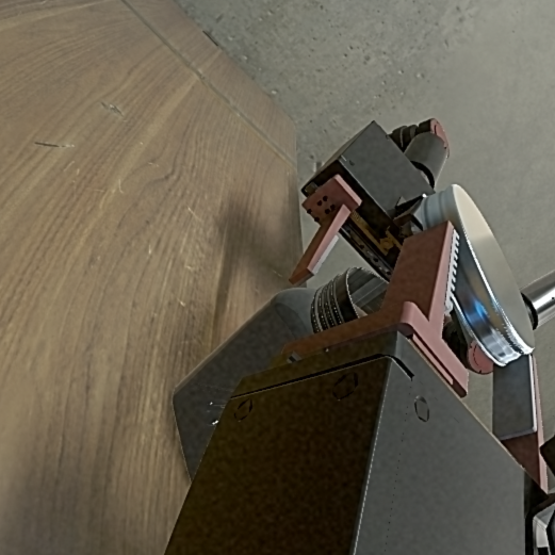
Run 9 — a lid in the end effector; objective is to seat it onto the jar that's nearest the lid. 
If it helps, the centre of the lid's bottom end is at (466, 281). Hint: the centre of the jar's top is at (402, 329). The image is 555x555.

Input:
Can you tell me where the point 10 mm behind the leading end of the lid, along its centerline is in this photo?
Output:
(486, 272)
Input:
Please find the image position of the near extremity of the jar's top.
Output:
(377, 348)
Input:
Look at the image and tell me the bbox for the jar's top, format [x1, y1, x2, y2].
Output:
[346, 265, 453, 398]
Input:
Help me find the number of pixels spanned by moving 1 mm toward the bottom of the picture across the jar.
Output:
2.1
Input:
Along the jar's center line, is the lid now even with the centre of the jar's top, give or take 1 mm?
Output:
no
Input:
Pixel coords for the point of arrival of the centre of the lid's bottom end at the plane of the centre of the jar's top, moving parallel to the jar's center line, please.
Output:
(402, 330)
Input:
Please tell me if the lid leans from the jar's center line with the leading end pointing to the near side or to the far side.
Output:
far side
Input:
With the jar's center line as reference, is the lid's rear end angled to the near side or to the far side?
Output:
near side
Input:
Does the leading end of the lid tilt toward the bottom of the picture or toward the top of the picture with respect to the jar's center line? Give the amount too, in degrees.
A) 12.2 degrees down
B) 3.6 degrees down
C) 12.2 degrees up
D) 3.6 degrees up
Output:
C
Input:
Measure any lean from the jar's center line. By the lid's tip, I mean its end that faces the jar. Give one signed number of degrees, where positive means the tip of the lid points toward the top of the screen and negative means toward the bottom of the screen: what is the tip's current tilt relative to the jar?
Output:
12.2
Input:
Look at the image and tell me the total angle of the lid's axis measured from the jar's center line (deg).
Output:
13.0
